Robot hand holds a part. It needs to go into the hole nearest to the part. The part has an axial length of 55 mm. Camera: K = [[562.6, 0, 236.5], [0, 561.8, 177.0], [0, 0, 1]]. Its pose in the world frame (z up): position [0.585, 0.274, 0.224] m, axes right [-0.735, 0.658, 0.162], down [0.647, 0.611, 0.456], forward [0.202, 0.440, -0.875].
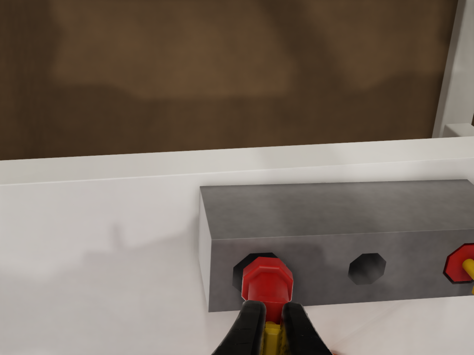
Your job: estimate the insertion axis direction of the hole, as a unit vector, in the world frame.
[0.00, 0.00, -1.00]
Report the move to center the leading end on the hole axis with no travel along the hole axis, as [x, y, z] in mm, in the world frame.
[2.9, 0.4, 0.0]
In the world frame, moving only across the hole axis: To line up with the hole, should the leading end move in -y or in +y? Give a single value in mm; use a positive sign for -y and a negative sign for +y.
-0.4
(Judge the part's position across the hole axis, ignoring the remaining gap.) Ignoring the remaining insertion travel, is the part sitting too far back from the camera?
No.
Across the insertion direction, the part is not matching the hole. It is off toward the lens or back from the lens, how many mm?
Toward the lens, 1.7 mm.
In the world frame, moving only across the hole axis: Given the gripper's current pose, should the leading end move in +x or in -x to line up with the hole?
+x
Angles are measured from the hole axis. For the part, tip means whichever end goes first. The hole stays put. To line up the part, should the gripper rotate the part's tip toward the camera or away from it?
Rotate the tip 17.1° toward the camera.
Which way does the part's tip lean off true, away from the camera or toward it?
Away
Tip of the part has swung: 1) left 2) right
2
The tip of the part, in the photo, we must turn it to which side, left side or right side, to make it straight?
left
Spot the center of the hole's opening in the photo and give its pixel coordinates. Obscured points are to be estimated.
(259, 275)
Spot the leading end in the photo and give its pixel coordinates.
(266, 279)
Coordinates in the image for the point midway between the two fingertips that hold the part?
(270, 331)
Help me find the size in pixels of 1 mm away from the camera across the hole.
2.0
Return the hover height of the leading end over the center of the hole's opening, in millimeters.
6.0 mm
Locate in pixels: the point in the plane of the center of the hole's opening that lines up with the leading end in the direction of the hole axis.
(263, 270)
